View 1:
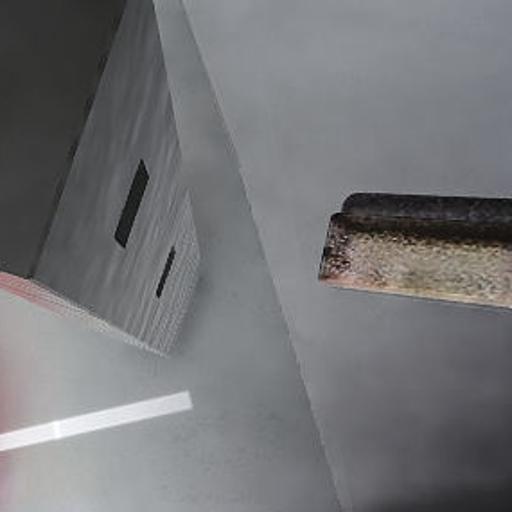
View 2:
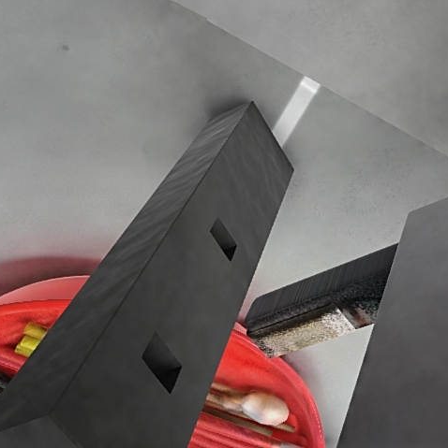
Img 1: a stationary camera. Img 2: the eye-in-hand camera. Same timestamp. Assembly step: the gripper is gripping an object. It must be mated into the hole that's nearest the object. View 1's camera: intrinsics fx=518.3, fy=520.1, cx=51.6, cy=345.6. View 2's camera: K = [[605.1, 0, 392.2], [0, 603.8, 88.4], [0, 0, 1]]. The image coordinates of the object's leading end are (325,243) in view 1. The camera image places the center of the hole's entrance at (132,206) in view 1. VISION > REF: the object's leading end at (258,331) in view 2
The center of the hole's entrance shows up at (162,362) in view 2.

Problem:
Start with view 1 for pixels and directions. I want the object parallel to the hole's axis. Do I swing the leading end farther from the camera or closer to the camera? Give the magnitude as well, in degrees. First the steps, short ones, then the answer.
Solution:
If it were straight, the object would be seen about 94° from end-on
It's seen about 88° from end-on
Its rear end leans 94 - 88 = 6° closer to the camera, so its leading end points farther from the camera
Answer: 6 deg closer

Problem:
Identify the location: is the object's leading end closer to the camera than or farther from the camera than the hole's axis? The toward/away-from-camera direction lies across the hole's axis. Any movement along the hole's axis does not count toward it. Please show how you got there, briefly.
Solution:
View 1: leading end at (325,243), hole at (132,206)
View 2: leading end at (258,331), hole at (162,362)
Let g be the gap along the axis, d the offset away from view 1's camera, and s the offset downward in view 1
s ≈ -1.4 mm
In view 1 it looks 30.3 mm out along the axis: 0.97 g + 0.26 d = 30.3
In view 2 it looks 0.5 mm across the axis (down is positive): -0.8 d + 0.61 s = 0.5
Solving: g = 31.7 mm, d = -1.7 mm
Answer: closer

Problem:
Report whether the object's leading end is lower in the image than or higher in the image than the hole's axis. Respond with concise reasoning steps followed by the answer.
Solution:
Leading end at (325,243), hole at (132,206)
Gap along the axis ≈ 31.8 mm
Pushed straight in, it lands at (132,197)
Its miss has a component of 8.2 px up in the image
Scale that way ≈ 5.95 px/mm
Offset = 8.2 / 5.95 = 1.4 mm
Answer: higher

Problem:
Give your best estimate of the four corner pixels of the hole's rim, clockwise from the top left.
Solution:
(141,155), (149,177), (123,251), (113,237)

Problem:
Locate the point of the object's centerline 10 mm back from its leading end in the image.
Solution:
(401,250)

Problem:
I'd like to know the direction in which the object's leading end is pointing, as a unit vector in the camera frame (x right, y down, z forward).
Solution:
[-0.87, -0.19, 0.46]

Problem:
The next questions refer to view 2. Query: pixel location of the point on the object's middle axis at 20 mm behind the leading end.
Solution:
(318,309)

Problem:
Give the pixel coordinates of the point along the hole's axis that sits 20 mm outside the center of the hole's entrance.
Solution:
(224,341)

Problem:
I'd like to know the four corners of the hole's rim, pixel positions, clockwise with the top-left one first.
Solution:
(155,331), (183,366), (170,394), (140,357)

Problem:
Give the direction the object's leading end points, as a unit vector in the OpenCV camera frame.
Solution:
[-0.83, 0.42, 0.37]

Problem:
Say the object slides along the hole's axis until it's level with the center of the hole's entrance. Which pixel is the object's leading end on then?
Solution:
(158,366)
